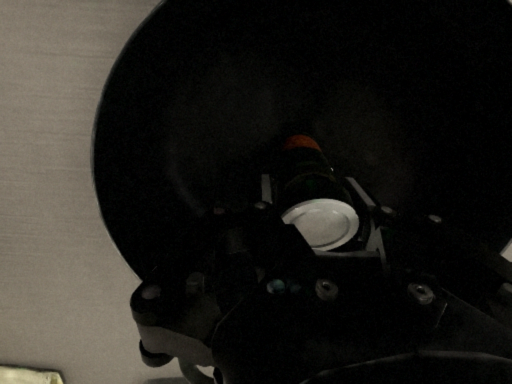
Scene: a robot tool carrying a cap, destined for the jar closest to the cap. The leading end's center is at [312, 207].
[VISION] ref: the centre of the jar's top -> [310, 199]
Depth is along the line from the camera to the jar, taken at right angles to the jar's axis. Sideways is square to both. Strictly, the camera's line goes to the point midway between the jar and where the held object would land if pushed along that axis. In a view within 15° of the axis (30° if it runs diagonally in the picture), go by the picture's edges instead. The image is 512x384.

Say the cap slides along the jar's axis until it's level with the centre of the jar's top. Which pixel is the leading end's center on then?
[306, 189]
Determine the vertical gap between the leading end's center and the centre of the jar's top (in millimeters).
20.7 mm
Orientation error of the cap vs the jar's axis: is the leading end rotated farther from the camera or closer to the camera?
closer
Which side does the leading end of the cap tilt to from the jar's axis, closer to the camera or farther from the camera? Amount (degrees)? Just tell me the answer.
closer, 15°
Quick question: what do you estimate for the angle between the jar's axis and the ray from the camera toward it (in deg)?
31°
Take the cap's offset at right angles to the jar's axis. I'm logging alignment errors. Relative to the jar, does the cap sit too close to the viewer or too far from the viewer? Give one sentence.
It sits too close to the viewer.
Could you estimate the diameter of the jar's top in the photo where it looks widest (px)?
60 px
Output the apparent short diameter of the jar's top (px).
51 px
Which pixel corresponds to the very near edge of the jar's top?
[302, 173]
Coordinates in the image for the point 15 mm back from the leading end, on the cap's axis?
[317, 230]
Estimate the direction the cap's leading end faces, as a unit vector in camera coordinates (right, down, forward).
[-0.01, -0.69, 0.73]
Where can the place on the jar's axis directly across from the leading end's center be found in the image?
[316, 217]
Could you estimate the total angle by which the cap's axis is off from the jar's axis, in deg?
16°
